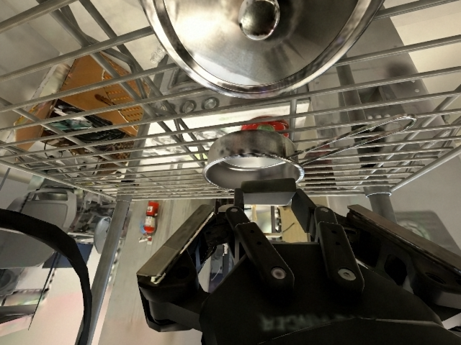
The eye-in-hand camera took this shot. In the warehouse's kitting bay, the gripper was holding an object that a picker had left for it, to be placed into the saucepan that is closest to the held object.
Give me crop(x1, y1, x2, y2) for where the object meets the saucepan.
crop(140, 60, 360, 280)
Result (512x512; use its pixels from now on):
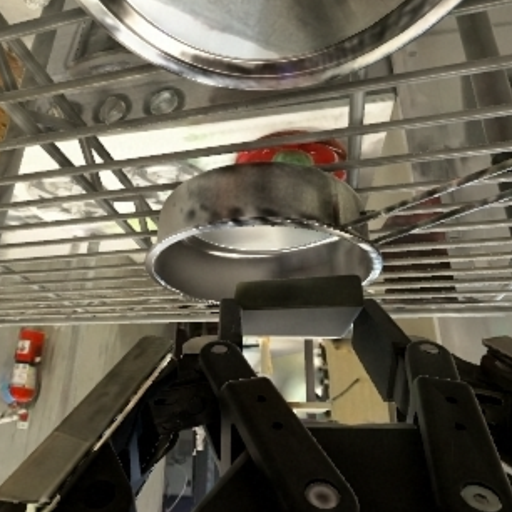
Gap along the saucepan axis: 7.9 mm
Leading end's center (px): (295, 292)
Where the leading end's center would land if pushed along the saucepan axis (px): (295, 274)
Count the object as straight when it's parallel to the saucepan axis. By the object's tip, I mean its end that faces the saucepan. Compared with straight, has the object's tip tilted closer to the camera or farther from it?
Farther from the camera.
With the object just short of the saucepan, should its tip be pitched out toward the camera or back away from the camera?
Out toward the camera
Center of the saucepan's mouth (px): (259, 275)
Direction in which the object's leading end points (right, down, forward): [0.01, -0.87, 0.48]
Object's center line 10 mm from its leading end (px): (298, 314)
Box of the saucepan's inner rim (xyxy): [154, 226, 370, 306]
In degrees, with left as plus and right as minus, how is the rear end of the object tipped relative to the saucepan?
-3.1°
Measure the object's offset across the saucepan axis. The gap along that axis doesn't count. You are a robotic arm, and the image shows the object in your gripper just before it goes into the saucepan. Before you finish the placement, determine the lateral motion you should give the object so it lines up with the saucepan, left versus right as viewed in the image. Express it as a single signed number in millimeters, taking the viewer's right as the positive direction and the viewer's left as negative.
-15.0 mm
